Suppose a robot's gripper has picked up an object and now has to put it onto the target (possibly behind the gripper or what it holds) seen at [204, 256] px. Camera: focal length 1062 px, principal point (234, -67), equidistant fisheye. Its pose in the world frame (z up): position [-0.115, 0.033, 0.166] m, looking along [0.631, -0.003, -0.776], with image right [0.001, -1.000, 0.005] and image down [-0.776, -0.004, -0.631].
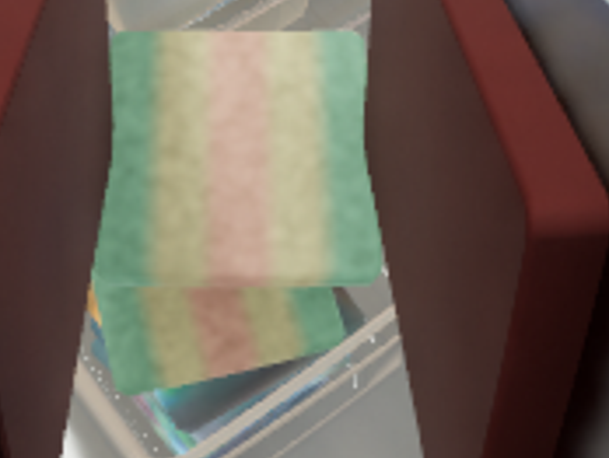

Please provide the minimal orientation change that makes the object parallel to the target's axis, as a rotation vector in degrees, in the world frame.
[0, 0, 0]

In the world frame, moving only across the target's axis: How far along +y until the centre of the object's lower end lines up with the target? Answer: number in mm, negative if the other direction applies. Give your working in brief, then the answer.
Move right ≈ -3.0 mm, along [0.02, -1.00, 0.00]
Move farther from the camera ≈ -1.6 mm, along [1.00, 0.02, 0.00]
y: -3.0 × -1.0 + -1.6 × 0.02 = 3.0 mm
=> 3.0

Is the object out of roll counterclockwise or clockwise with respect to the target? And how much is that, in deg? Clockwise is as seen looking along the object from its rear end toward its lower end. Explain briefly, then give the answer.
Across its lower end, its midline runs from (105, 160) to (370, 160)
Matched to the target, that would run from (107, 189) to (364, 132)
So it's rolled about 14° clockwise
=> Clockwise, 14°

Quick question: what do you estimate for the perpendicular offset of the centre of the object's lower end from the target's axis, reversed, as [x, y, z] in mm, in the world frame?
[-1.7, 2.9, 0.0]

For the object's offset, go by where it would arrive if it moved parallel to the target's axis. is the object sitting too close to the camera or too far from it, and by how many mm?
too far from the camera, 1.6 mm

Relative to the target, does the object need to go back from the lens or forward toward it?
Forward toward the lens, 1.6 mm.

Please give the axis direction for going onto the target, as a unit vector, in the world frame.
[0.00, 0.00, -1.00]

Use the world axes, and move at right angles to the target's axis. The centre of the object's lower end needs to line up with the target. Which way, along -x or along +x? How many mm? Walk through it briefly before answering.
Move right ≈ -3.0 mm, along [0.02, -1.00, 0.00]
Move farther from the camera ≈ -1.6 mm, along [1.00, 0.02, 0.00]
x: -3.0 × 0.02 + -1.6 × 1.0 = -1.7 mm
=> -x, 1.7 mm

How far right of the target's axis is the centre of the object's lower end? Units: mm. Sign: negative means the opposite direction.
3.0

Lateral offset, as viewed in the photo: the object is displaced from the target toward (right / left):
Right
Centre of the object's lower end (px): (238, 161)
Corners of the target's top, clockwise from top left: (69, 176), (283, 130), (350, 338), (114, 394)
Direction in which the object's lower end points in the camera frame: [-0.01, 0.63, 0.77]
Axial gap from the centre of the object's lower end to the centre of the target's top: 16.0 mm
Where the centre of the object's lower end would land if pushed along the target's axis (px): (236, 239)
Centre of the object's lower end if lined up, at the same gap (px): (200, 181)
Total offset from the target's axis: 3.4 mm
